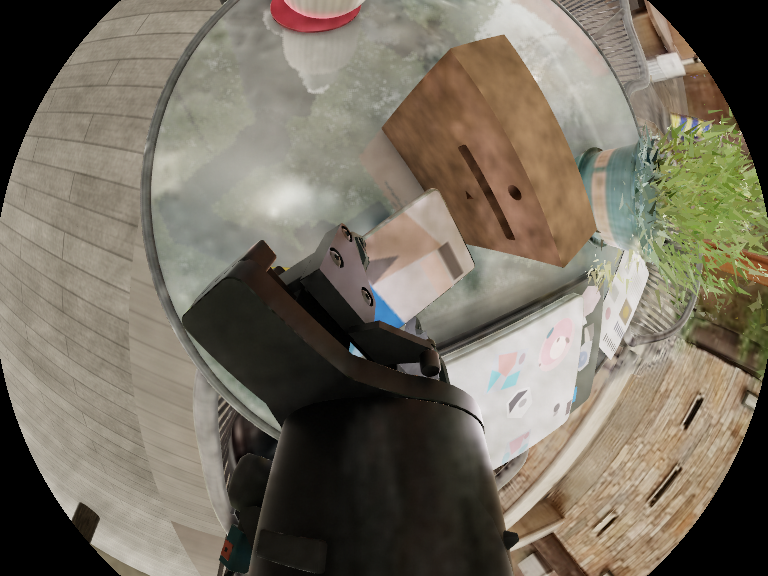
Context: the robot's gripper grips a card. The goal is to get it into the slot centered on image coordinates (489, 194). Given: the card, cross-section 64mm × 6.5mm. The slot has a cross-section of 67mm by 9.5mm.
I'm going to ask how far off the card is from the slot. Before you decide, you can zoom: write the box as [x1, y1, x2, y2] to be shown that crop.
[340, 130, 560, 350]
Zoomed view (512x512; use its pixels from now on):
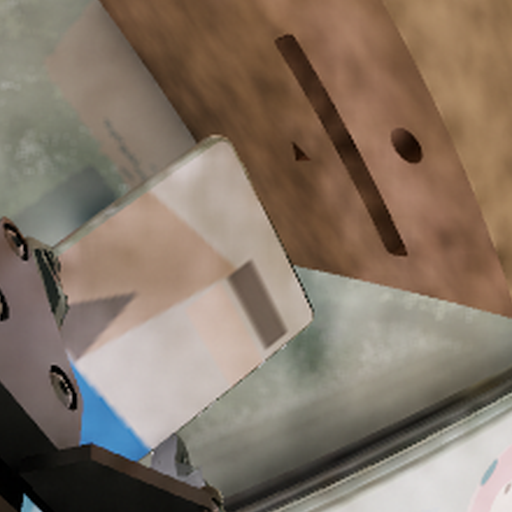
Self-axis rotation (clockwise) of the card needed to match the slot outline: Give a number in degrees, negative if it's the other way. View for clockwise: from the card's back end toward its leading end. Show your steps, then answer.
Across its leading end, its midline runs from (222, 133) to (312, 313)
Matched to the slot, that would run from (215, 134) to (320, 316)
So it's rolled about 8° clockwise
=> -8
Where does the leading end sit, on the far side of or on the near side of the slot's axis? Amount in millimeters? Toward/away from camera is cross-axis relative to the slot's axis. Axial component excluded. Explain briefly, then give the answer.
Leading end at (272, 229), slot at (346, 149)
Gap along the axis ≈ 22.4 mm
Pushed straight in, it lands at (327, 187)
Its miss has a component of 38.3 px to the far side
Scale that way ≈ 1.78 px/mm
Offset = 38.3 / 1.78 = 21.5 mm
=> Far side, 21.5 mm
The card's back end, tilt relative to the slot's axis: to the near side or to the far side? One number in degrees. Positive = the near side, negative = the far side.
0
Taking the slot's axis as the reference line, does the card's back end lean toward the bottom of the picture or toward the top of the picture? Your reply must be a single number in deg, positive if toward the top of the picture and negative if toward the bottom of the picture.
0
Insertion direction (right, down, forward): [0.79, -0.61, 0.04]
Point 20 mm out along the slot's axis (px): (293, 190)
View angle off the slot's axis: 58°
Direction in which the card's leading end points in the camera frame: [0.79, -0.61, 0.05]
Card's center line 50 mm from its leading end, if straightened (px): (131, 338)
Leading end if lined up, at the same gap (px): (286, 195)
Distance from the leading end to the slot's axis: 22.0 mm
